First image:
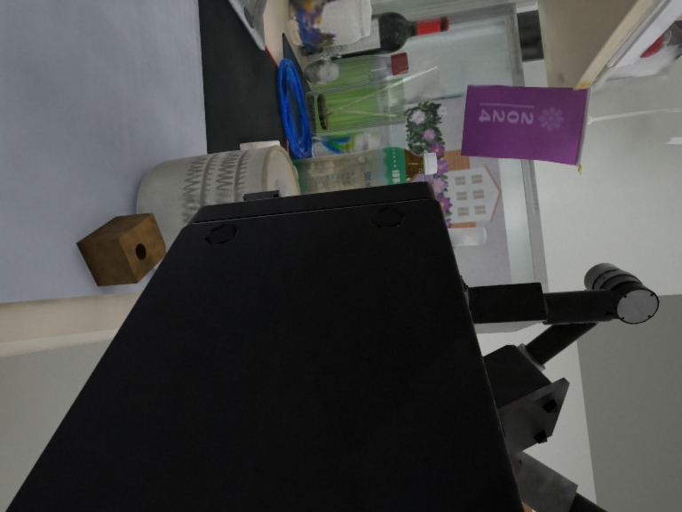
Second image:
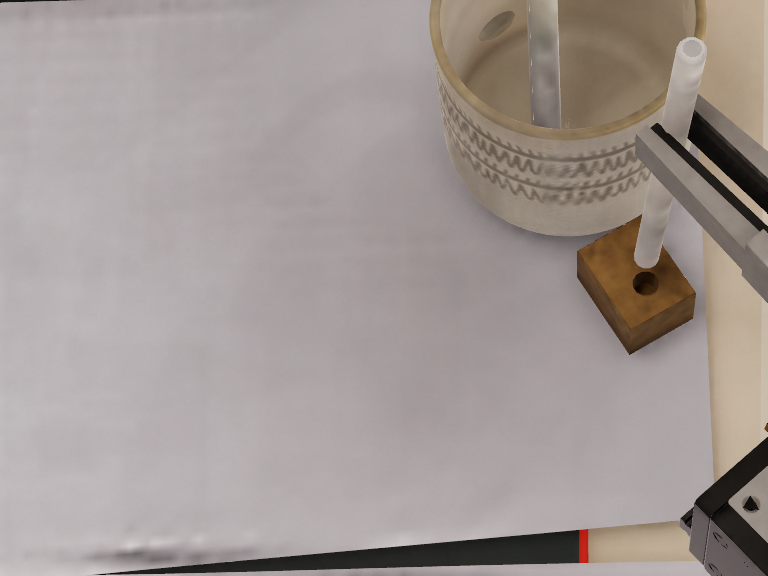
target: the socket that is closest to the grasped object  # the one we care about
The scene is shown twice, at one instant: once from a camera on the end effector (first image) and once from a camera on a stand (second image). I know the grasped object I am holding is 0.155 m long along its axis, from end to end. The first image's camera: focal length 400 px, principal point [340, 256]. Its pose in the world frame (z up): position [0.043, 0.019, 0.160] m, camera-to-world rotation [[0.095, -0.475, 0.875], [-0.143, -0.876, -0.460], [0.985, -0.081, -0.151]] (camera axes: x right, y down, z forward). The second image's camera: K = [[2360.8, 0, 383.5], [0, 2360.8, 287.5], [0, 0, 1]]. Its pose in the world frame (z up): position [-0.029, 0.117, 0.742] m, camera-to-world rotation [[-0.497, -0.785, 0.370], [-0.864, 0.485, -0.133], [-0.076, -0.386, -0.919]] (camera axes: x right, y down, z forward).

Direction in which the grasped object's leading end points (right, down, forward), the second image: [0.03, 0.34, 0.94]
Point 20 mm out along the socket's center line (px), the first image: [176, 248]
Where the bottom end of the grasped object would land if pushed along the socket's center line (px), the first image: [144, 251]
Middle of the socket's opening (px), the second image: [645, 283]
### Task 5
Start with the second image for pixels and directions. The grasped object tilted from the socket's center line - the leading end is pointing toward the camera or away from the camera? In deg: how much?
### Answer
Away, 3 degrees
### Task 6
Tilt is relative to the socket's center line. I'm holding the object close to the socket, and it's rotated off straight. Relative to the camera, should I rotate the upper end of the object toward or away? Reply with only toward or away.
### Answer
away
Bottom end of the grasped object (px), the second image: [646, 258]
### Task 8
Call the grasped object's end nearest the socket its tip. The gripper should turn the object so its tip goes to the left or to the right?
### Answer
So the tip goes to the right.
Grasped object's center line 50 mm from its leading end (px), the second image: [658, 200]
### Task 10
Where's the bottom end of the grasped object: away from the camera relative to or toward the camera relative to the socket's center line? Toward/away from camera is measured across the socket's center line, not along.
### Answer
Away
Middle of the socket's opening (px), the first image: [140, 251]
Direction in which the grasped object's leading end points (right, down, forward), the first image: [-0.98, 0.03, 0.20]
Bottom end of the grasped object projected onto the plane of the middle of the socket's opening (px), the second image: [644, 275]
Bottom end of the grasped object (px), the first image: [169, 249]
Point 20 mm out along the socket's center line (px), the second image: [647, 259]
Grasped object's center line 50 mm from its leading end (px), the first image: [260, 245]
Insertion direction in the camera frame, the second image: [0.08, 0.39, 0.92]
